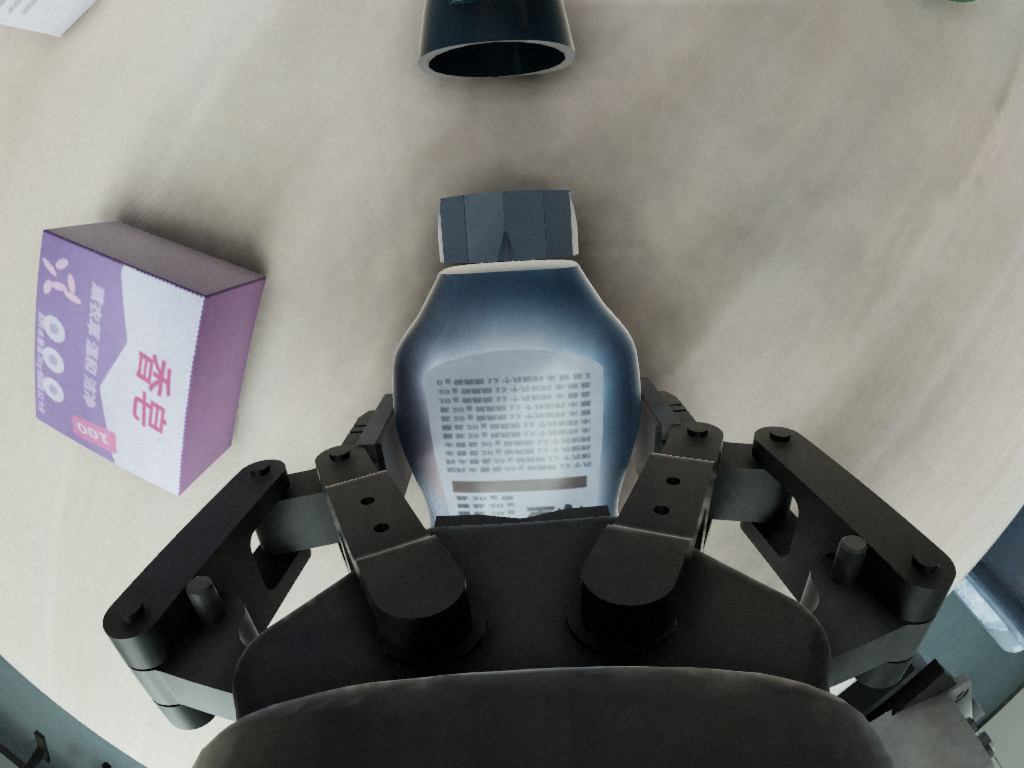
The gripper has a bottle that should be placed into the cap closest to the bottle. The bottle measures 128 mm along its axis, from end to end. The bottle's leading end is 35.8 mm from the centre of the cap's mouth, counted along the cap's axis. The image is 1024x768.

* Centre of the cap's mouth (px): (496, 61)
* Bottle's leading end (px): (505, 194)
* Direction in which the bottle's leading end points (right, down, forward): [-0.06, -0.95, -0.30]

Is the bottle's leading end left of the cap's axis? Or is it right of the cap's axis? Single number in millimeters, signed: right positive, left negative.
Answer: +0.1
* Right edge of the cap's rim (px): (565, 59)
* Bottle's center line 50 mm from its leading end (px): (516, 384)

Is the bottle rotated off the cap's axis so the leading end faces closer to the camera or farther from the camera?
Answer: Farther

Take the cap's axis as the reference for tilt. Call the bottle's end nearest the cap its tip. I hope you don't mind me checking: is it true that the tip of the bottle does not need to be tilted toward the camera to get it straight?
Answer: No
